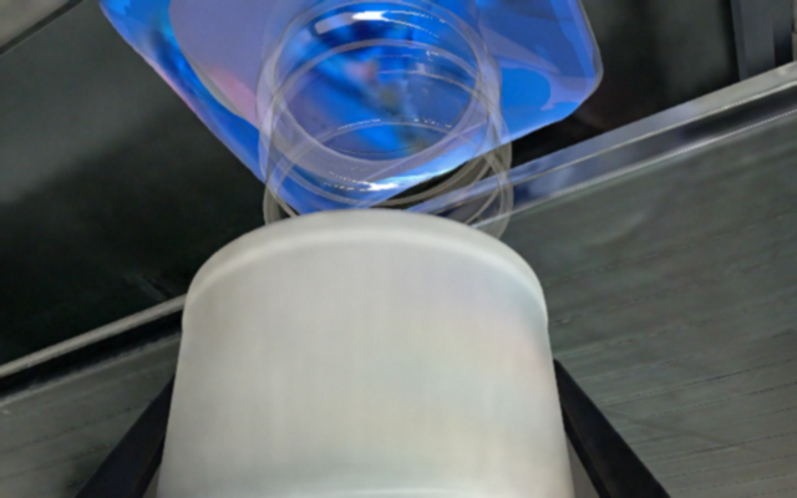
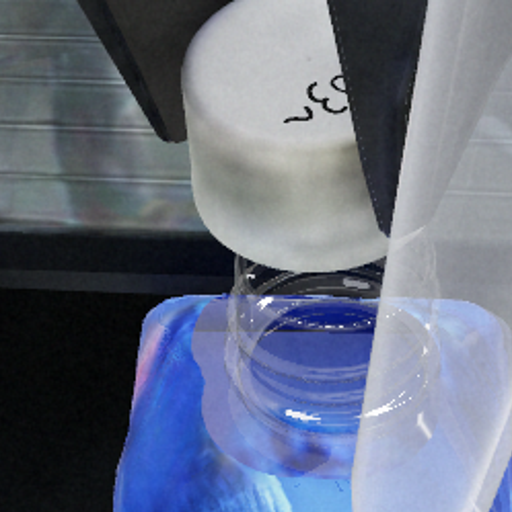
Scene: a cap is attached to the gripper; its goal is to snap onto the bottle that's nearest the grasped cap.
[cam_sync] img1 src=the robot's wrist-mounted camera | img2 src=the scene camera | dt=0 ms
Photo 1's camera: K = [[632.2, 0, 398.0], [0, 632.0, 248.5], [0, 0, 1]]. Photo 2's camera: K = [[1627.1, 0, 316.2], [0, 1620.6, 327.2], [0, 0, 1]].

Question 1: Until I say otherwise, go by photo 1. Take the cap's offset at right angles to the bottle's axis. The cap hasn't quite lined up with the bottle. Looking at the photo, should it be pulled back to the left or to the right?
It should be pulled back to the right.
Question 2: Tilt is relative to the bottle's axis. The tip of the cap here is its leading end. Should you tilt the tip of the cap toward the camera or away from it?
away
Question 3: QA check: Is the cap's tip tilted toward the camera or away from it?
The tip is tilted 4° toward the camera.
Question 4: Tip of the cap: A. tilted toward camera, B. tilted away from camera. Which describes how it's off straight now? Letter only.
A
